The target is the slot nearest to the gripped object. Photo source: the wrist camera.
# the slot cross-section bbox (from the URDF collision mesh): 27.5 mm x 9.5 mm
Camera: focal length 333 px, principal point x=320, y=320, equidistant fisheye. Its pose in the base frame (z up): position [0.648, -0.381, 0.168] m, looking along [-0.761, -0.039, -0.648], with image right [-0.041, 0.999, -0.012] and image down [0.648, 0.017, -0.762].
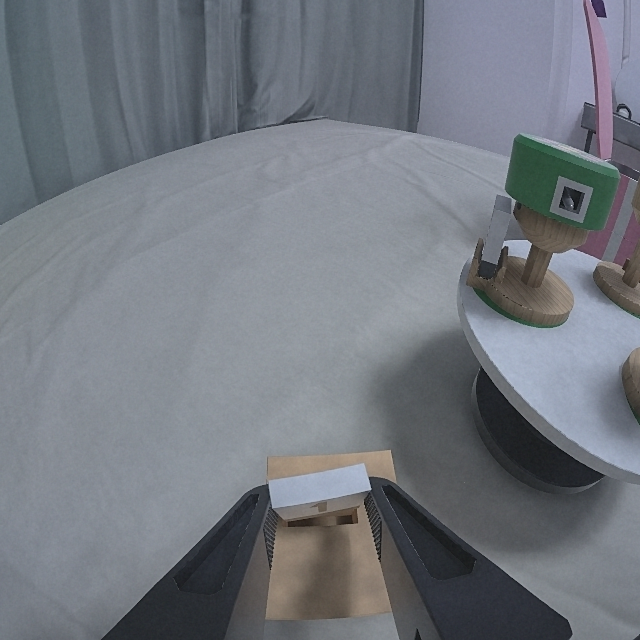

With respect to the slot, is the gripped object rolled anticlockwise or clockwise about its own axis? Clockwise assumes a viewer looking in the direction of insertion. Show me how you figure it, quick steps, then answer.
Across its bottom, its midline runs from x=284, y=511 to x=355, y=498
Matched to the slot, that would run from x=284, y=506 to x=356, y=503
So it's rolled about 8° anticlockwise
So: Anticlockwise
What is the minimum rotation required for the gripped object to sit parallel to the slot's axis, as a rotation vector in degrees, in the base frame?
[0, -9, 0]
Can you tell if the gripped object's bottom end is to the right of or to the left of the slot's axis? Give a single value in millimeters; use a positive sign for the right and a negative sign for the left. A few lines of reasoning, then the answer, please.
Bottom at x=320, y=505, slot at x=319, y=514
Gap along the axis ≈ 5.8 mm
Pushed straight in, it lands at x=320, y=510
Its miss has a component of 1.1 px to the right
Scale that way ≈ 2.73 px/mm
Offset = 1.1 / 2.73 = 0.4 mm
So: 0.4
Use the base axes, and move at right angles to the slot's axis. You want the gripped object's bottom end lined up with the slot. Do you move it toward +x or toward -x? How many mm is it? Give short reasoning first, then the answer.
Move to the right ≈ -0.4 mm, along [-0.08, 1.00, 0.00]
Move away from the viewer ≈ -1.5 mm, along [-1.00, -0.08, 0.00]
x: -0.4 × -0.08 + -1.5 × -1.0 = 1.5 mm
So: 1.5 mm +x
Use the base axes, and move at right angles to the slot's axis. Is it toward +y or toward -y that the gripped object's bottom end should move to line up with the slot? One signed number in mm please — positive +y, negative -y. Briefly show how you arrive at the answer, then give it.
Move to the right ≈ -0.4 mm, along [-0.08, 1.00, 0.00]
Move away from the viewer ≈ -1.5 mm, along [-1.00, -0.08, 0.00]
y: -0.4 × 1.0 + -1.5 × -0.08 = -0.3 mm
So: -0.3
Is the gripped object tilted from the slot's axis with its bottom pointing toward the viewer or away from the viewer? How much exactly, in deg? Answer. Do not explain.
9° away
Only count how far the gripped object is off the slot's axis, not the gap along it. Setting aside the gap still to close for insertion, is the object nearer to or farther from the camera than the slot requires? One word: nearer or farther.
farther
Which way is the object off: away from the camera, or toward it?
away
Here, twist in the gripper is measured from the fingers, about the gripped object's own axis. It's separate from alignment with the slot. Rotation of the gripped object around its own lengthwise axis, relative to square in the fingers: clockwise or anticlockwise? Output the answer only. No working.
Anticlockwise
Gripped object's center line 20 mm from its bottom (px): x=319, y=496
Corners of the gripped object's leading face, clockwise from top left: x=282, y=501, x=353, y=488, x=358, y=508, x=286, y=522
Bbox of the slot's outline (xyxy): [282, 500, 358, 526]
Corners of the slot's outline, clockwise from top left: x=282, y=503, x=355, y=500, x=358, y=523, x=282, y=526
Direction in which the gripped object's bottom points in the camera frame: [0.01, 0.65, 0.76]
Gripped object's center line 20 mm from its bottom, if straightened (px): x=319, y=486
